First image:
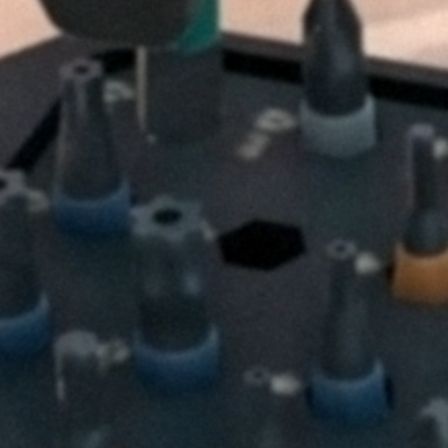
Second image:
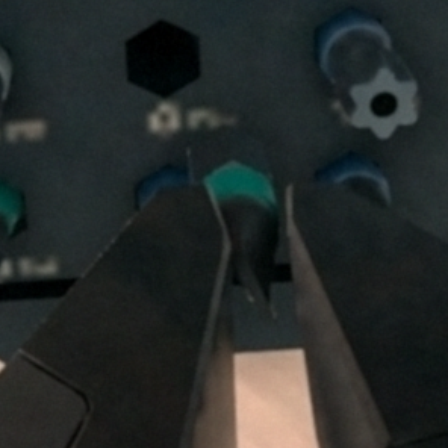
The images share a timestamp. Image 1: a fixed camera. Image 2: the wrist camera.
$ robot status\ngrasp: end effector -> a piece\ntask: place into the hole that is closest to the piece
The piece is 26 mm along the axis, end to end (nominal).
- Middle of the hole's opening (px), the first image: [262, 245]
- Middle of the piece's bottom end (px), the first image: [179, 128]
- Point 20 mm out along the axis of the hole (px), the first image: [249, 42]
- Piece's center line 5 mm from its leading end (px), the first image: [180, 76]
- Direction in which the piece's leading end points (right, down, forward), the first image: [-0.02, 0.86, 0.51]
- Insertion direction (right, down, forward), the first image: [0.05, 0.86, 0.50]
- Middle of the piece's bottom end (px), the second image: [224, 160]
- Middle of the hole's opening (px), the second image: [163, 59]
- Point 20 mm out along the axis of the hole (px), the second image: [178, 144]
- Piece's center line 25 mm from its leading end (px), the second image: [254, 288]
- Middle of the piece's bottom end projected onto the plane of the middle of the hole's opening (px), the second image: [210, 102]
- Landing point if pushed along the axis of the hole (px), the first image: [189, 263]
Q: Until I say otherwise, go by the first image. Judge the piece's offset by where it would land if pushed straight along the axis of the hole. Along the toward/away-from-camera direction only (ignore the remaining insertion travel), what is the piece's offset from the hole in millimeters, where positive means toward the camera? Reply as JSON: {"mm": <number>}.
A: {"mm": 1.9}
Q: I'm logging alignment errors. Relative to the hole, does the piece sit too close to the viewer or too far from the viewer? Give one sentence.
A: It sits too close to the viewer.
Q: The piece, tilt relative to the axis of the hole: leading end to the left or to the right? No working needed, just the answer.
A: Left
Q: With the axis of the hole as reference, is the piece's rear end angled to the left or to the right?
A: Right
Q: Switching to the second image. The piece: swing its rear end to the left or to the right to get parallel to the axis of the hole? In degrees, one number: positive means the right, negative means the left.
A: 0.5
